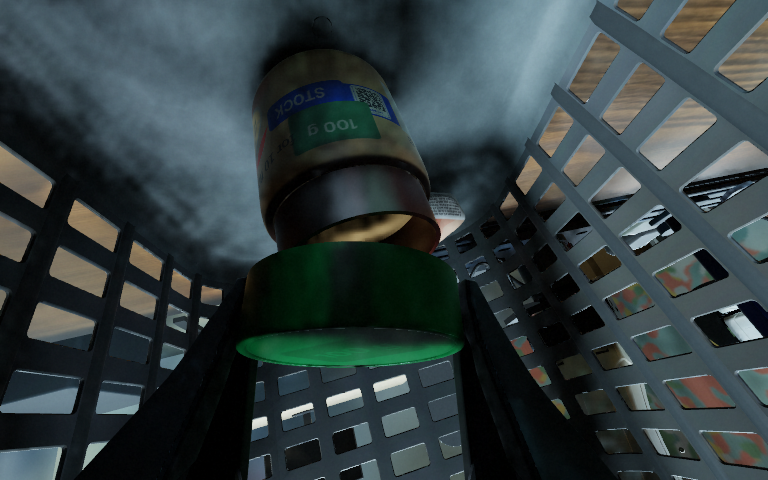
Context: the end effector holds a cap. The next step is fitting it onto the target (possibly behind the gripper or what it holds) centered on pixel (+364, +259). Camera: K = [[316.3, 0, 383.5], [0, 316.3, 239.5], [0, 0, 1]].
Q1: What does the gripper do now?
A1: Swing the cap's rear end 14.0° to the right, pivoting on its leading end. Shift the cap 0.0059 m to the right and 0.0046 m away from the viewer. Then guide it straight on.
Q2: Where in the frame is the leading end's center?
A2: (354, 289)
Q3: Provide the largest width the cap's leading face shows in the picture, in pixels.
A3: 209 px
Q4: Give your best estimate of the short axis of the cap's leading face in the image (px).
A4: 76 px
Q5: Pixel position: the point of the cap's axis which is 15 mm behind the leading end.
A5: (354, 334)
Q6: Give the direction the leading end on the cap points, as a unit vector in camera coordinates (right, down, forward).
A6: [-0.03, -0.87, 0.48]
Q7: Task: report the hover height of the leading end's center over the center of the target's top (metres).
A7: 0.0118 m
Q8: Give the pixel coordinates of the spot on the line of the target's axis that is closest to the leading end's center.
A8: (372, 289)
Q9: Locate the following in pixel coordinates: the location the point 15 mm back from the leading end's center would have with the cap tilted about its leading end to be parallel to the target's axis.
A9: (365, 332)
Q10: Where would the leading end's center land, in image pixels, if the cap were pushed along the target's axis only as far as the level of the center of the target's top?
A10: (347, 258)
